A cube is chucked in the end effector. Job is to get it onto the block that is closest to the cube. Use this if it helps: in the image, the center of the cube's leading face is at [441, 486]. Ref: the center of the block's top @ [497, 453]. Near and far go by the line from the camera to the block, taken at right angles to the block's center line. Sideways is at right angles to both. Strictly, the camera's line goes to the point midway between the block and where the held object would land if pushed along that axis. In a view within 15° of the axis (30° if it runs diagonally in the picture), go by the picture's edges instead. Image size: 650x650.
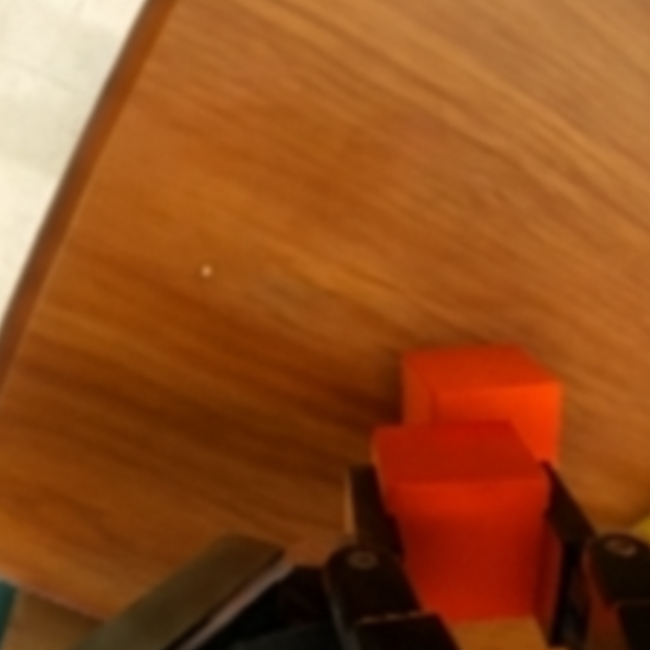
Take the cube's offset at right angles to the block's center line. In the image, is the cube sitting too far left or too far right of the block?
Left

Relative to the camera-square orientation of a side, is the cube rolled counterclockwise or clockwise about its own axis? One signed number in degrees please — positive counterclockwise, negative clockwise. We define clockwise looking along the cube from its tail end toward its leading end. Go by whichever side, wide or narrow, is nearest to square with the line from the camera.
-19

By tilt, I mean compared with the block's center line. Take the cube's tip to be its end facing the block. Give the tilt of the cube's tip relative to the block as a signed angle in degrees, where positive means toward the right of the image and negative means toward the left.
+4°

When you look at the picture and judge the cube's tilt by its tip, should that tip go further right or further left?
The tip should go further left.

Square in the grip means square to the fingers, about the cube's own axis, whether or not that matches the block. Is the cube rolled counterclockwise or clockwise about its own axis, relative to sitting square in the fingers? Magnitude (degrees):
Counterclockwise, 2°

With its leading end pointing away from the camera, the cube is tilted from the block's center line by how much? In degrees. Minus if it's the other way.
5

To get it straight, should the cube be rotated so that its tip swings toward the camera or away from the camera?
Toward the camera

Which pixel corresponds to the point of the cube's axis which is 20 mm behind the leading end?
[457, 530]

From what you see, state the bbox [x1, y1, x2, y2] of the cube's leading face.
[371, 418, 512, 550]

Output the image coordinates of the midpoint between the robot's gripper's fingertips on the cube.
[446, 506]

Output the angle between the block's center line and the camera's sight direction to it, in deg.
31°

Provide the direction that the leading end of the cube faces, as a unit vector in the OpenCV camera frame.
[0.04, -0.30, 0.95]

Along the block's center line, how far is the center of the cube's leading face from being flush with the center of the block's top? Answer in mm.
3.0 mm

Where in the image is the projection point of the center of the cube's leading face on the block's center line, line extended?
[502, 459]

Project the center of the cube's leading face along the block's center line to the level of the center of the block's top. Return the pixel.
[437, 480]

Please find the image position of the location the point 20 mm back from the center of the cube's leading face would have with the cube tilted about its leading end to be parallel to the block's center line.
[468, 532]
